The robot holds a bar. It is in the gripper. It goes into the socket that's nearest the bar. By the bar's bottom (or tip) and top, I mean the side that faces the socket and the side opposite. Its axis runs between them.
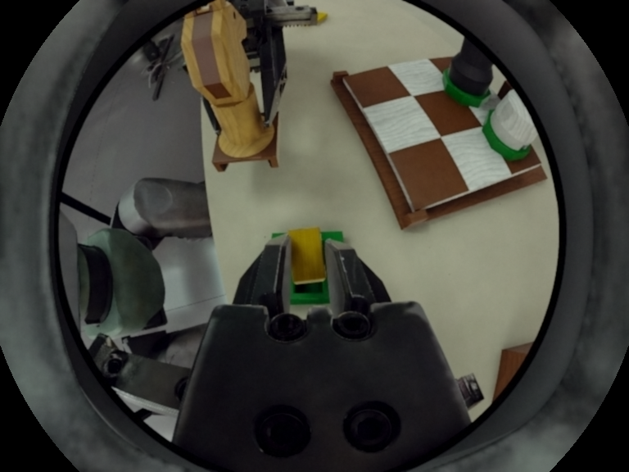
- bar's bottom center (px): (306, 258)
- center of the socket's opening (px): (307, 268)
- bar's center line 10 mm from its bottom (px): (306, 255)
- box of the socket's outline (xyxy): [292, 244, 324, 293]
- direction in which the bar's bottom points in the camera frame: [-0.03, 0.27, 0.96]
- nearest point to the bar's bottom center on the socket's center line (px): (307, 267)

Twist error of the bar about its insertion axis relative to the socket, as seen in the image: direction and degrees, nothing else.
counterclockwise 5°

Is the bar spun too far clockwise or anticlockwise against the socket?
anticlockwise

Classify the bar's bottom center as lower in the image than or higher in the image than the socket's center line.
higher
